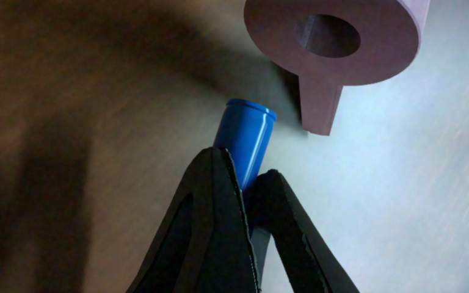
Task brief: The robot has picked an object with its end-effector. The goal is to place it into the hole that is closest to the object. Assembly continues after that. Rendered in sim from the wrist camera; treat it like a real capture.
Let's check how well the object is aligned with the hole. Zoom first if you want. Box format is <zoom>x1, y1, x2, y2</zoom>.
<zoom>120, 0, 390, 270</zoom>
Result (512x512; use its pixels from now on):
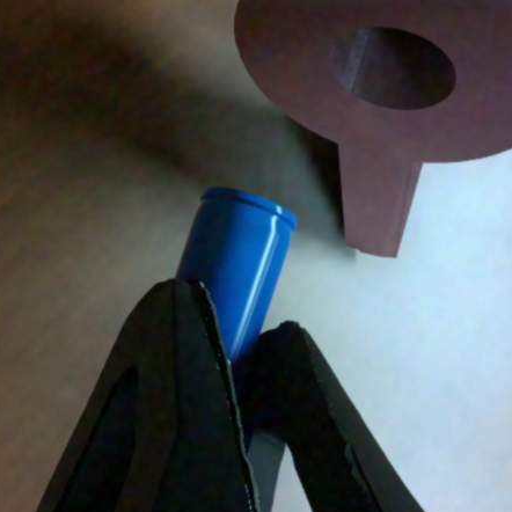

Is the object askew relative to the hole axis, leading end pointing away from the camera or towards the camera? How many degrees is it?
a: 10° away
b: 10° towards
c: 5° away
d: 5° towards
b

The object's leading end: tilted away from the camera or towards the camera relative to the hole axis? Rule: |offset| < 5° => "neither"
towards

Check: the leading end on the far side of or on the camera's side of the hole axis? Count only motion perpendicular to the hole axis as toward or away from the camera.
far side

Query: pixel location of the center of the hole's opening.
(391, 71)

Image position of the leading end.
(249, 207)

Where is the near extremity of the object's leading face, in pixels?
(251, 193)

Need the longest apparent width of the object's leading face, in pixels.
100

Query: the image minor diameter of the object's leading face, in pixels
26

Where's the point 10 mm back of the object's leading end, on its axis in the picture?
(229, 268)

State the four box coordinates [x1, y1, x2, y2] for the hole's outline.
[329, 27, 455, 110]

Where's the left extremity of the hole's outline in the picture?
(330, 52)

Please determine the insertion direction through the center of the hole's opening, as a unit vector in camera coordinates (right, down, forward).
[0.32, -0.88, 0.34]

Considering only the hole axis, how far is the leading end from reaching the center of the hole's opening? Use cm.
2.8 cm

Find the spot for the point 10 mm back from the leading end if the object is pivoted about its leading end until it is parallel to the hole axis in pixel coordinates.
(229, 265)

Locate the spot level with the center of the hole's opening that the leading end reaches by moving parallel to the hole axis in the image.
(301, 61)
